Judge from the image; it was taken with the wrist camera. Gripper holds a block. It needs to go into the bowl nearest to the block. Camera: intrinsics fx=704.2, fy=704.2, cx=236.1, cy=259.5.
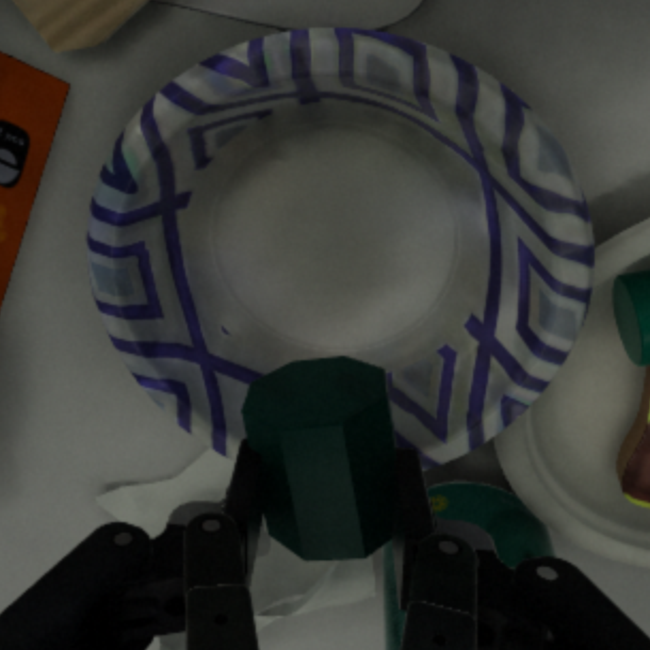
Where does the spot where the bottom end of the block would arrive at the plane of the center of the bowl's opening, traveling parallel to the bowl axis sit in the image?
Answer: [330, 388]
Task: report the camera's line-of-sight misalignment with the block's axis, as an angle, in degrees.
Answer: 30°
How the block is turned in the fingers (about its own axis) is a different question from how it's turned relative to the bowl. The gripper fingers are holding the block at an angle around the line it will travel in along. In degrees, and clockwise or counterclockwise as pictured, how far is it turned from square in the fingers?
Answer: 11 degrees, counterclockwise
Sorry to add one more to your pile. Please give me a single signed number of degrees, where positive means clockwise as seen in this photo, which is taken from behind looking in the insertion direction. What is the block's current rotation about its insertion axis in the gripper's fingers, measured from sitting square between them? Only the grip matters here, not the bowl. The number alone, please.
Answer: -11
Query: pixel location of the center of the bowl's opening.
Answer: [323, 296]
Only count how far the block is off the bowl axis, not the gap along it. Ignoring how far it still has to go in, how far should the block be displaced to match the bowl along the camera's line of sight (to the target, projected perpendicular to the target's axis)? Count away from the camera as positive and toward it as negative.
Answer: -33.2 mm
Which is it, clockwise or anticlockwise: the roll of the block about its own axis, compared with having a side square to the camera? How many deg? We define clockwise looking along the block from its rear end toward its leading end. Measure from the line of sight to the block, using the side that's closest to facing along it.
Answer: Anticlockwise, 13°
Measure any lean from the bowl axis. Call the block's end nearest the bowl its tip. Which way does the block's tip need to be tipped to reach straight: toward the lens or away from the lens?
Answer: Toward the lens, by 8°.
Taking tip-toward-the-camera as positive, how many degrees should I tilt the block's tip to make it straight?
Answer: 8 degrees
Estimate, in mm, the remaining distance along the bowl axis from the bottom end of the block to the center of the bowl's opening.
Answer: 14.6 mm
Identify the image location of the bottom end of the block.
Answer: [329, 417]
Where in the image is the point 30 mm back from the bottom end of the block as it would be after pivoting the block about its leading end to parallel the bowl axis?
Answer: [324, 490]
